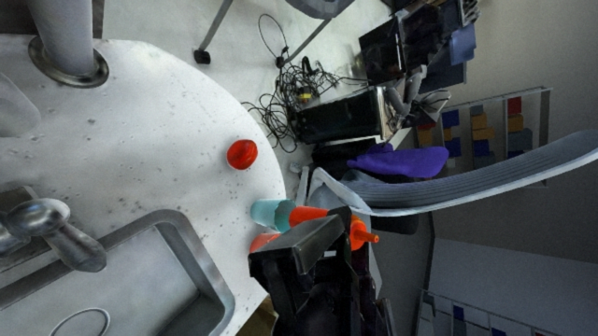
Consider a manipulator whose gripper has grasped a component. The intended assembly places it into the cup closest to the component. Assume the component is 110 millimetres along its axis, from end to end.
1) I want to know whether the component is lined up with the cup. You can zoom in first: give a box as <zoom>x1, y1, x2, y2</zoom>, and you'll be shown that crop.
<zoom>240, 150, 400, 310</zoom>
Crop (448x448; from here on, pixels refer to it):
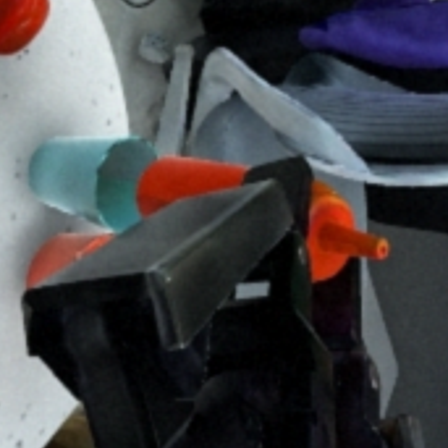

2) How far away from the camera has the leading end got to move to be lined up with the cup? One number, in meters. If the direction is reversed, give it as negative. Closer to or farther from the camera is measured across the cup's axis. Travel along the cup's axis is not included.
-0.0003

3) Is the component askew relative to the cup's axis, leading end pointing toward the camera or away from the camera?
away

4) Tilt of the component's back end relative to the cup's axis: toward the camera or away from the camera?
toward

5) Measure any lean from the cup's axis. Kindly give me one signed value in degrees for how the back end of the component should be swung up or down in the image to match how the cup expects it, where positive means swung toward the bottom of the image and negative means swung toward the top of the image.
-7°
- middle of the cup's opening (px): (131, 185)
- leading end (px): (167, 191)
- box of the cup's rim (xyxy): [95, 138, 162, 232]
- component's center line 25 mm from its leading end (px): (197, 204)
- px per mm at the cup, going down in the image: 2.1
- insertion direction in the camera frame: [-0.73, 0.06, 0.68]
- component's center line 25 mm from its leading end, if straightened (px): (210, 199)
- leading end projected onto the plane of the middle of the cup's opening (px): (131, 185)
